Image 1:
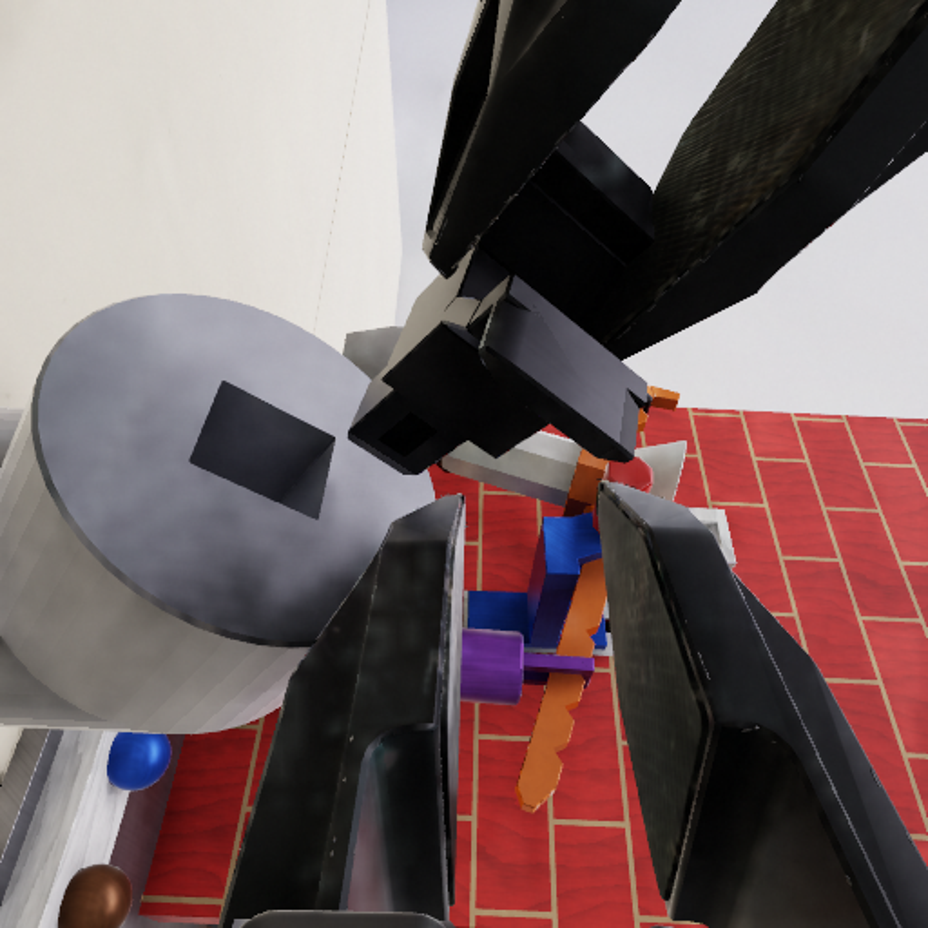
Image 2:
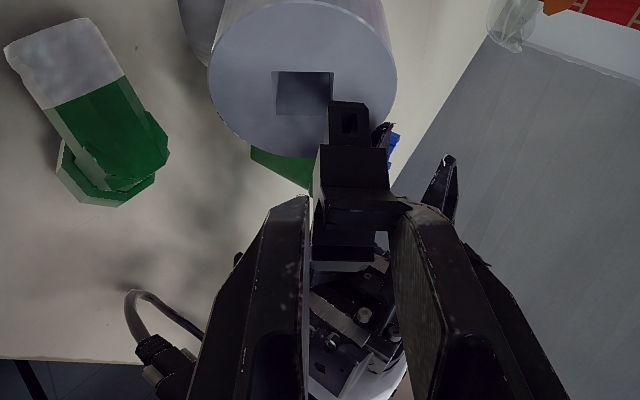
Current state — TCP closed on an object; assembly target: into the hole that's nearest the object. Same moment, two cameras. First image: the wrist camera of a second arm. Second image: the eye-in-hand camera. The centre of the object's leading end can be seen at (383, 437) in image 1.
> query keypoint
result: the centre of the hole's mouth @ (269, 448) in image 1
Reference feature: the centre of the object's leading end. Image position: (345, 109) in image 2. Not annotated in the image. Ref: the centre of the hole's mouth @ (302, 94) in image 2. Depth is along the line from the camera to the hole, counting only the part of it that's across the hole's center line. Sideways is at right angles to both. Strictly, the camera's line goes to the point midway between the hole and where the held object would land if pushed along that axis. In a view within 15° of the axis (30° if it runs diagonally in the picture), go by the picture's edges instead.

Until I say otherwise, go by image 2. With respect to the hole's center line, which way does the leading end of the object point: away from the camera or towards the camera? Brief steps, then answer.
Leading end at (345, 109)
30 mm back along its center line: (349, 198)
If it were straight, that would be at (350, 186)
The difference has a component of 14.0 px away from the camera
At about 2.37 px/mm, that's 14.0 / 2.37 = 5.9 mm
Its tail end leans asin(5.9 / 30) = 11° that way, so its leading end points towards the camera
So: towards
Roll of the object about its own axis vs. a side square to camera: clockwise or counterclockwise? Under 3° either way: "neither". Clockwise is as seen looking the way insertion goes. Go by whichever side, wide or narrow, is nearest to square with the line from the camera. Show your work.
Across its leading end, its midline runs from (327, 108) to (362, 111)
Square to the camera, that would run from (326, 110) to (363, 108)
So it's rolled about 13° clockwise
So: clockwise
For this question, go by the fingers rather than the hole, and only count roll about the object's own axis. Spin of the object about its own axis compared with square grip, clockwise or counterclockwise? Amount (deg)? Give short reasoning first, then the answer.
Across its leading end, its midline runs from (327, 108) to (362, 111)
Square in the fingers, that would run from (326, 109) to (363, 109)
So it's rolled about 7° clockwise
So: clockwise, 7°
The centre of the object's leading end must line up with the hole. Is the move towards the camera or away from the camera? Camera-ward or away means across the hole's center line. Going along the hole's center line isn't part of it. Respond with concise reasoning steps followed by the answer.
Image 2: leading end at (345, 109), hole at (302, 94)
Image 1: leading end at (383, 437), hole at (269, 448)
Let g be the gap along the axis, d the offset away from image 2's camera, and s the offset to the right in image 2
s ≈ 13.1 mm
In image 2 it looks 3.8 mm out along the axis: 0.61 g + 0.79 d - 0.06 s = 3.8
In image 1 it looks 11.1 mm out along the axis: 0.71 g - 0.67 d + 0.21 s = 11.1
Solving: g = 10.0 mm, d = -1.9 mm
So: away
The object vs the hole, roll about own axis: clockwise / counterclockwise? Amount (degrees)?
clockwise, 6°
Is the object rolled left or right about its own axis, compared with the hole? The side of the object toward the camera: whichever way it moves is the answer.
right
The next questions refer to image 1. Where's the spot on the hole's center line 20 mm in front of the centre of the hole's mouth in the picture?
(337, 361)
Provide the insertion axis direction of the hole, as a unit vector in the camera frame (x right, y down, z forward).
[-0.60, 0.55, 0.58]
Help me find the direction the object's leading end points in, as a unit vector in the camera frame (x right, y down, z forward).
[-0.59, 0.40, 0.70]
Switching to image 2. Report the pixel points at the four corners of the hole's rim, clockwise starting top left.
(270, 71), (334, 72), (331, 116), (274, 115)
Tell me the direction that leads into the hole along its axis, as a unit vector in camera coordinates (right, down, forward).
[-0.01, -0.79, 0.61]
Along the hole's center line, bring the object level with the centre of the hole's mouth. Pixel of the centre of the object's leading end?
(343, 89)
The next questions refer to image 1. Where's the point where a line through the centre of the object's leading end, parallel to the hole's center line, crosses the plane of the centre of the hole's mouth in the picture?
(349, 474)
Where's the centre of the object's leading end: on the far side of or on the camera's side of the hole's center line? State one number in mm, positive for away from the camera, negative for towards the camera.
6.6
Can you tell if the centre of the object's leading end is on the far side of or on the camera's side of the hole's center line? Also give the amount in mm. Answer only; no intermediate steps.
far side, 6.6 mm
